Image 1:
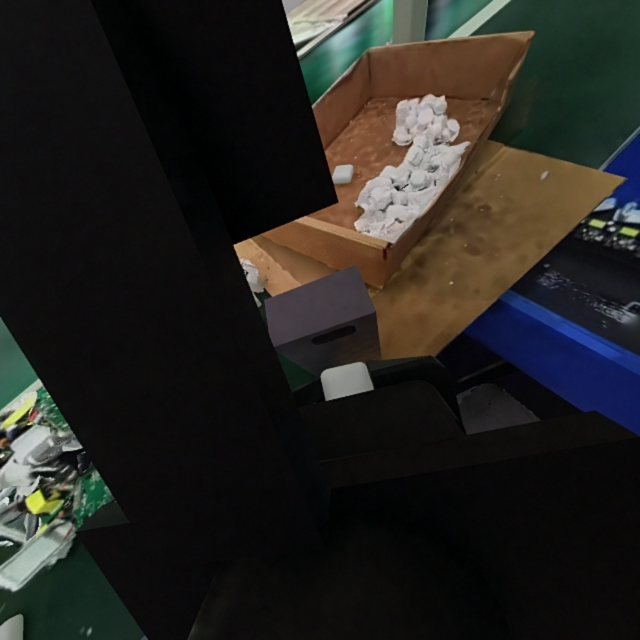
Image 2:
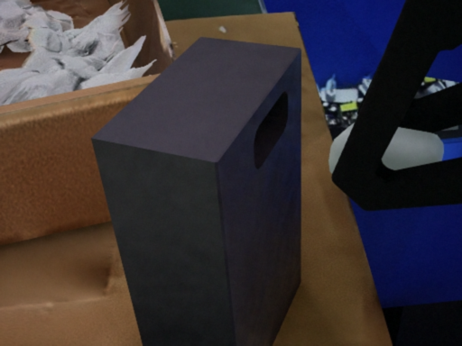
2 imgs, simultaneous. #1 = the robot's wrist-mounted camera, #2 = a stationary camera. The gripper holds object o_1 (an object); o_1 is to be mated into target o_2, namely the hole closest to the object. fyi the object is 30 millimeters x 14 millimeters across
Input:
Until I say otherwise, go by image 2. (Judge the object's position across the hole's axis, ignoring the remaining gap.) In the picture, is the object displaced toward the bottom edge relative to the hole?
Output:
Yes
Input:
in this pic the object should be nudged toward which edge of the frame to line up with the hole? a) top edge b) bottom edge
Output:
a
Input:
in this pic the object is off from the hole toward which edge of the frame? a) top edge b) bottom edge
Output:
b
